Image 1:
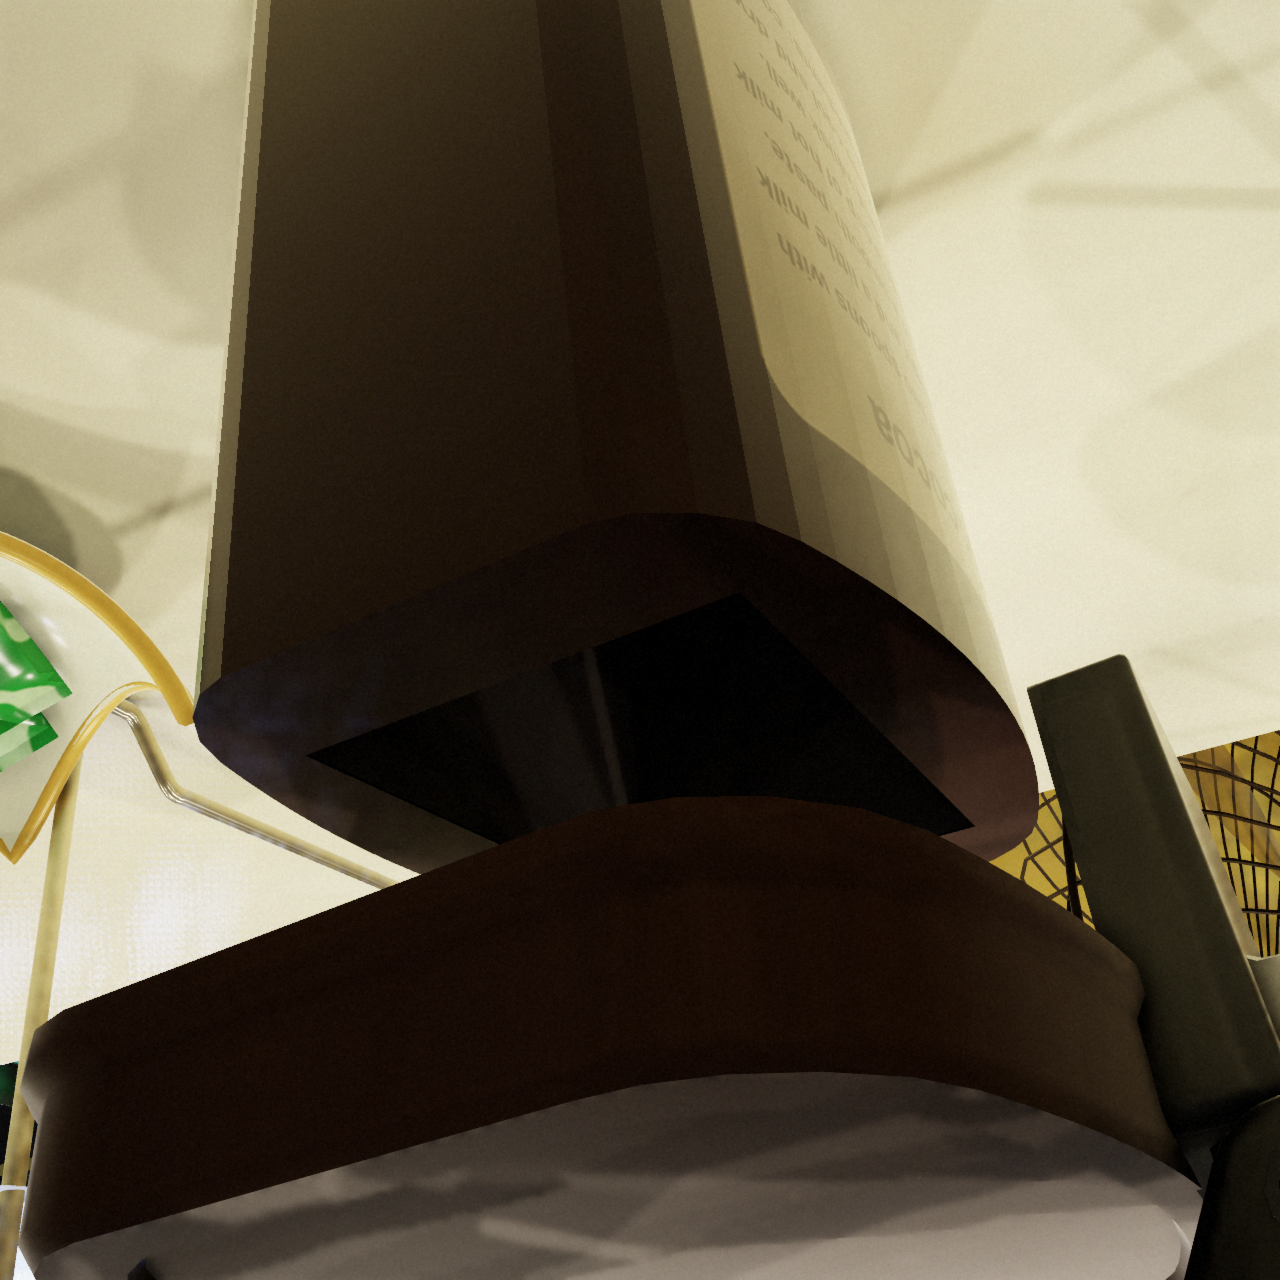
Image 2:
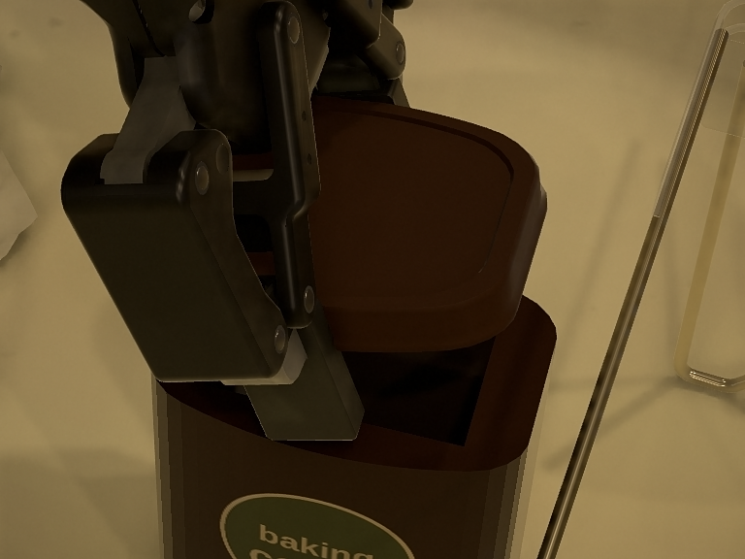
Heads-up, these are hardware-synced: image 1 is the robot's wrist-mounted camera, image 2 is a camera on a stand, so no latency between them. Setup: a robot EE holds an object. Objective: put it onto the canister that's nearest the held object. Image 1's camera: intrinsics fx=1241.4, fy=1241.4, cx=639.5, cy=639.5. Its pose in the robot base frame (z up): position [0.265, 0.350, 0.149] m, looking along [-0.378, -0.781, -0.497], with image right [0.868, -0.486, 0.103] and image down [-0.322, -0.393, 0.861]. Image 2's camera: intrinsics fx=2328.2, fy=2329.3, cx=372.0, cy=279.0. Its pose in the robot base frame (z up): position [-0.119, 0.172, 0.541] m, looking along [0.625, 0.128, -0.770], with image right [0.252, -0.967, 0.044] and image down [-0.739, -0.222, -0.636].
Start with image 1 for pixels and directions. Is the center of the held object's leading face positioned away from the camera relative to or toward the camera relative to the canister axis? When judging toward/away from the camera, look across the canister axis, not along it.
toward

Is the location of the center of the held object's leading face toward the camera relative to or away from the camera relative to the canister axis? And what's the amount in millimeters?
toward, 10.9 mm

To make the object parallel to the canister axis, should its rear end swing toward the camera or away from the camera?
away

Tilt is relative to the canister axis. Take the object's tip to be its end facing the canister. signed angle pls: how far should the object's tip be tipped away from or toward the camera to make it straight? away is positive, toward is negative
-8.2°
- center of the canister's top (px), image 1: (685, 795)
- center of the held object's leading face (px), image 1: (724, 1125)
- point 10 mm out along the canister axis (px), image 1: (697, 891)
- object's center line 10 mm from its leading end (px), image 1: (741, 1262)
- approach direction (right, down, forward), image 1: [-0.10, -0.86, 0.50]
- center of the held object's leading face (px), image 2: (323, 235)
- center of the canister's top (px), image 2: (355, 347)
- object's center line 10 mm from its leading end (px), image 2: (319, 203)
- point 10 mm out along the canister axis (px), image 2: (357, 321)
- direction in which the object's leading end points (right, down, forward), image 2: [0.07, 0.70, 0.71]
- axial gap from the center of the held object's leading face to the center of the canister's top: 32.9 mm
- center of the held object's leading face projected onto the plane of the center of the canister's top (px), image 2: (319, 324)
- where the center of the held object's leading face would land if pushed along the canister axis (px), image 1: (676, 750)
